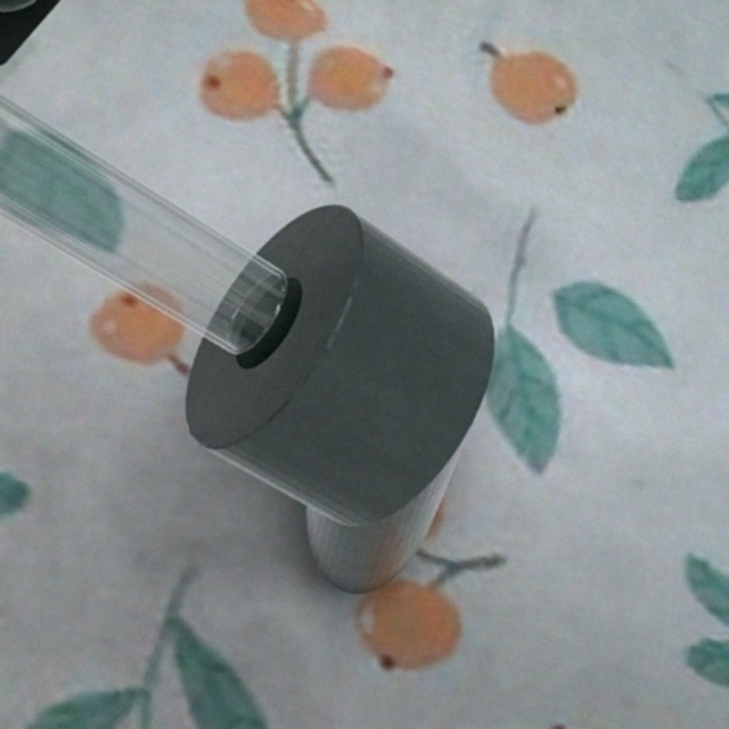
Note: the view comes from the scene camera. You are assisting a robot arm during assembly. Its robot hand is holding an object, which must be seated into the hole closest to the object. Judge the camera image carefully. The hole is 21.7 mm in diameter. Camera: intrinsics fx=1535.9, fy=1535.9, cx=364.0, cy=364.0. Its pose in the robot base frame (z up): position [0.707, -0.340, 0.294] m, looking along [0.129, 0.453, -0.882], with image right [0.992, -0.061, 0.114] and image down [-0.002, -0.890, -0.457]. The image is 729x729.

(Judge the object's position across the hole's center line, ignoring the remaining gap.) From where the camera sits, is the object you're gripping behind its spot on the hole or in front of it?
In front

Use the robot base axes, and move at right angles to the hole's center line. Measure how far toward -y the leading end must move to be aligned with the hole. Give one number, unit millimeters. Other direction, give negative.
-0.8

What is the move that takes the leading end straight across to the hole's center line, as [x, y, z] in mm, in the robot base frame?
[-0.9, 0.8, -1.7]

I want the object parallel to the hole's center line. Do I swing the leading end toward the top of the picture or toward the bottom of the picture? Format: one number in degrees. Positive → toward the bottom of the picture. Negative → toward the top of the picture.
0.6

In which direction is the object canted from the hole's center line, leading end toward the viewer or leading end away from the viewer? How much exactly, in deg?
0.7° toward

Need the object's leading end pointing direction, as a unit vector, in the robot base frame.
[0.81, -0.25, -0.53]

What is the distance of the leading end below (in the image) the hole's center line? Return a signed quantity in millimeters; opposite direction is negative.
-0.6

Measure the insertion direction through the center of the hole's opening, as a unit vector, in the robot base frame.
[0.80, -0.25, -0.54]

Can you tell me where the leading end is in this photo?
(257, 312)

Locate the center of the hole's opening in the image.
(268, 323)

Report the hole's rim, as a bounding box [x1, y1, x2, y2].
[236, 277, 302, 369]

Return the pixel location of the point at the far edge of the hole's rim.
(251, 311)

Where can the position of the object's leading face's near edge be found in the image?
(273, 322)

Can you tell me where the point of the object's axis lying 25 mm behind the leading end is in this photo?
(157, 250)

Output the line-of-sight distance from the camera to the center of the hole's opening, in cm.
31.8 cm

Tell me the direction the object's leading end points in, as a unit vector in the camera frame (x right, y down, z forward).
[0.76, 0.47, 0.46]

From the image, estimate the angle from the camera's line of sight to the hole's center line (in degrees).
66.0

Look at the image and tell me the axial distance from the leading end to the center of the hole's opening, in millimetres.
4.3

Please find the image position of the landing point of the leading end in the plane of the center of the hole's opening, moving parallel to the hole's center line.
(273, 322)
